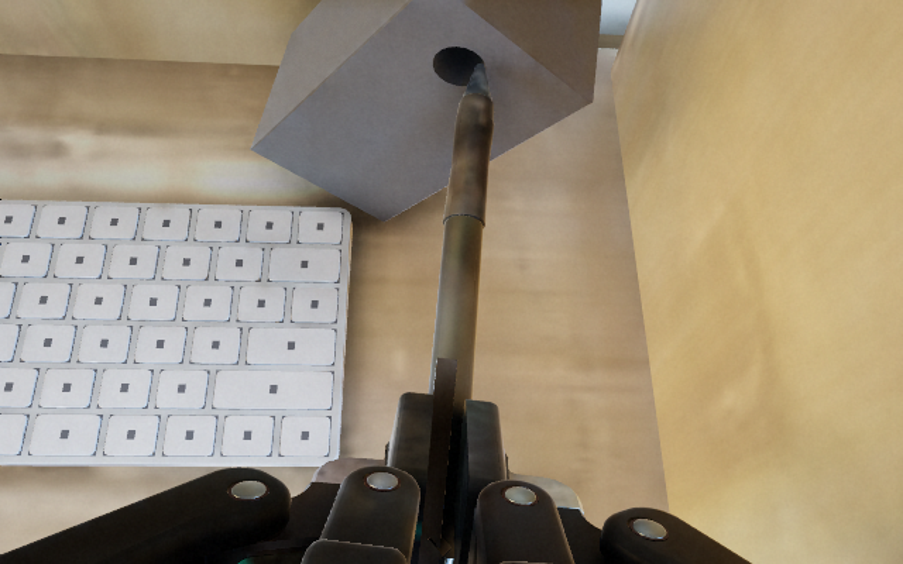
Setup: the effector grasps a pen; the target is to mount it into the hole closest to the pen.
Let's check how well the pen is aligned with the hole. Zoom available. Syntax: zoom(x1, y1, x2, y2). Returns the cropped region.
zoom(370, 0, 560, 190)
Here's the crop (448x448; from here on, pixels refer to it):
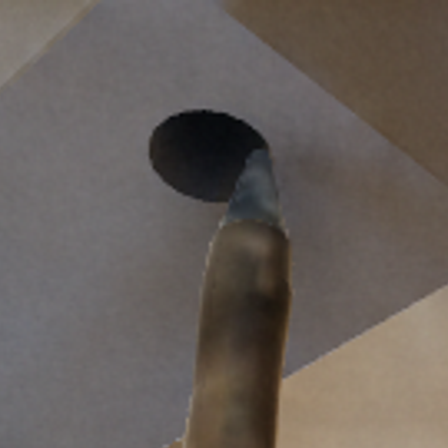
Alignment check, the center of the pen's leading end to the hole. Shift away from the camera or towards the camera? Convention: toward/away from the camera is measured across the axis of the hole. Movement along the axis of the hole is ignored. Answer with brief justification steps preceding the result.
Leading end at (260, 155), hole at (210, 158)
Gap along the axis ≈ 2.0 mm
Pushed straight in, it lands at (262, 142)
Its miss has a component of 25.9 px towards the camera
Scale that way ≈ 6.07 px/mm
Offset = 25.9 / 6.07 = 4.3 mm
So: Away
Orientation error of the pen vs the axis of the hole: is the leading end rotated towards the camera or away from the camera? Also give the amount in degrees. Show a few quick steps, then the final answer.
If it were straight, the pen would be seen about 47° from end-on
It's seen about 49° from end-on
Its tail end leans 49 - 47 = 2° away from the camera, so its leading end points towards the camera
So: Towards, 2°
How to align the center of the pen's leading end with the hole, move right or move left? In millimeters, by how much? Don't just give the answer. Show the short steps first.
Leading end at (260, 155), hole at (210, 158)
Gap along the axis ≈ 2.0 mm
Pushed straight in, it lands at (262, 142)
Its miss has a component of 48.0 px right
Scale that way ≈ 8.46 px/mm
Offset = 48.0 / 8.46 = 5.7 mm
So: Left, 5.7 mm
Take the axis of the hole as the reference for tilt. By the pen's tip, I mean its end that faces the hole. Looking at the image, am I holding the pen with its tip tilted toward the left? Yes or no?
Yes
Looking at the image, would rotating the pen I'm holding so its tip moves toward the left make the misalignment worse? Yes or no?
Yes
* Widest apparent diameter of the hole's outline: 126 px
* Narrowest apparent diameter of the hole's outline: 89 px
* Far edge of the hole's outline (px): (203, 201)
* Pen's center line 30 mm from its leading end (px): (240, 370)
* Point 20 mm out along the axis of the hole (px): (183, 289)
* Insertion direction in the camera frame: [0.16, -0.88, 0.45]
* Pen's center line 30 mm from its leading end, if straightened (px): (221, 361)
